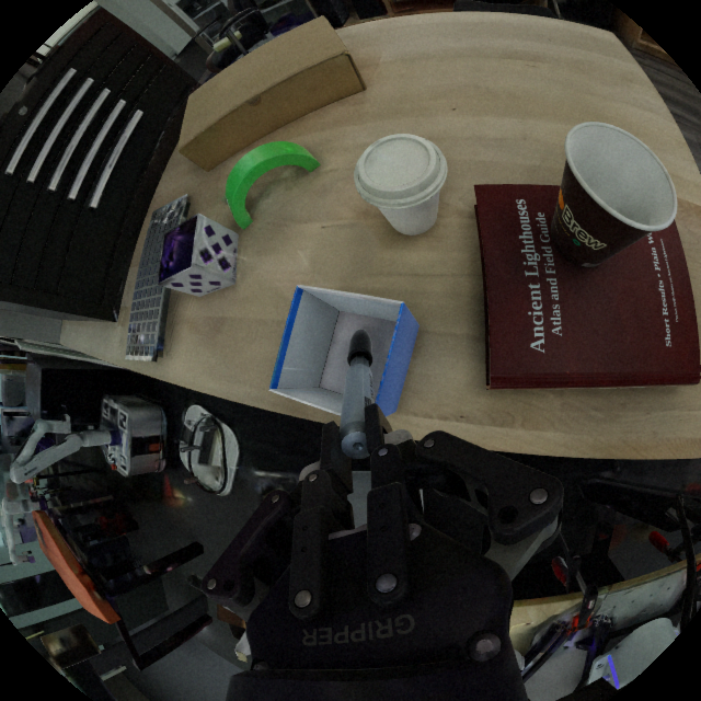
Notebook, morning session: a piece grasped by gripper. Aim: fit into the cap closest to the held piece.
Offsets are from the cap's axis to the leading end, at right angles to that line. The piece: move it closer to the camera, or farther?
Closer

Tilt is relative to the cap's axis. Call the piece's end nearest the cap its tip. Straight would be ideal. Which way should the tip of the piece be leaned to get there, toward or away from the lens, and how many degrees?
Toward the lens, 11°

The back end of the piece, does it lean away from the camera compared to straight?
No

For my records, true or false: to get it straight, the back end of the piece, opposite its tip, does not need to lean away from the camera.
False
